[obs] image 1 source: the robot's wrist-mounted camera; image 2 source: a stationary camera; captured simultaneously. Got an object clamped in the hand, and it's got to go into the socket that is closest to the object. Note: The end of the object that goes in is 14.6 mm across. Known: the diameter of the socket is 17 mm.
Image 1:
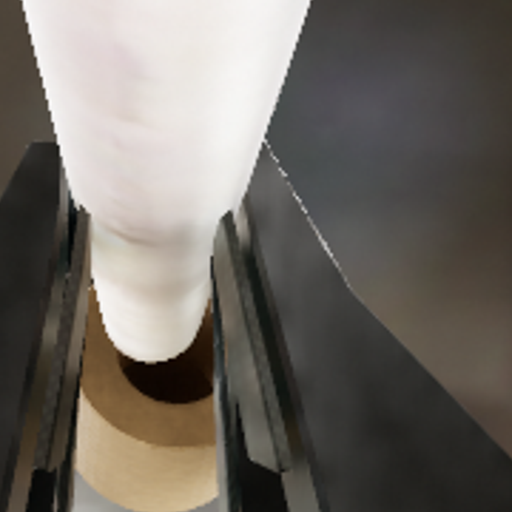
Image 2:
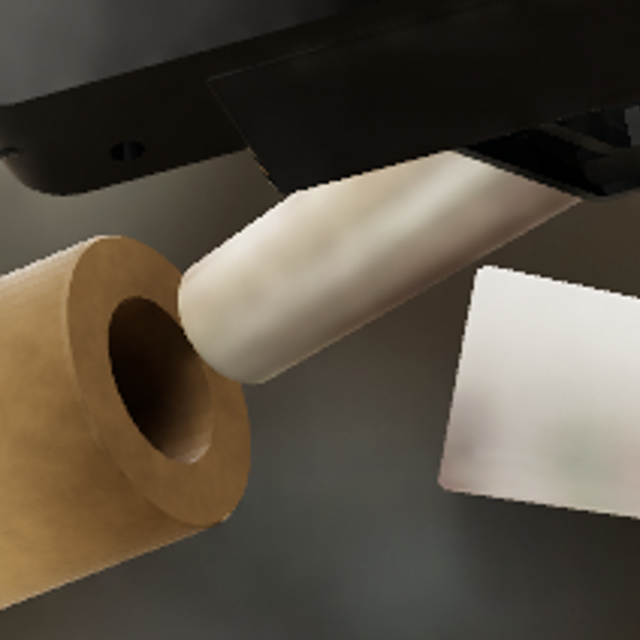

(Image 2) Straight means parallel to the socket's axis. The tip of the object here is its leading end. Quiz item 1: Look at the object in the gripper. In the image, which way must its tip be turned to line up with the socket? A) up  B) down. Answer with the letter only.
A

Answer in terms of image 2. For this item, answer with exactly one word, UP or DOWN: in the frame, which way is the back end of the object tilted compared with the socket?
UP

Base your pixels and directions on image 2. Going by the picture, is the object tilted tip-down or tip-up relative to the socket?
tip-down

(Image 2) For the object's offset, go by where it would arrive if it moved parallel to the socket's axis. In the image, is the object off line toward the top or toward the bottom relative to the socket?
Toward the top

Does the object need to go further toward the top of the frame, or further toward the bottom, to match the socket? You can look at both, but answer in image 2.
Further toward the bottom

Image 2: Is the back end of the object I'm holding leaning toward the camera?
Yes.

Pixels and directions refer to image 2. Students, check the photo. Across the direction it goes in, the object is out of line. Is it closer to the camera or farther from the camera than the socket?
Farther
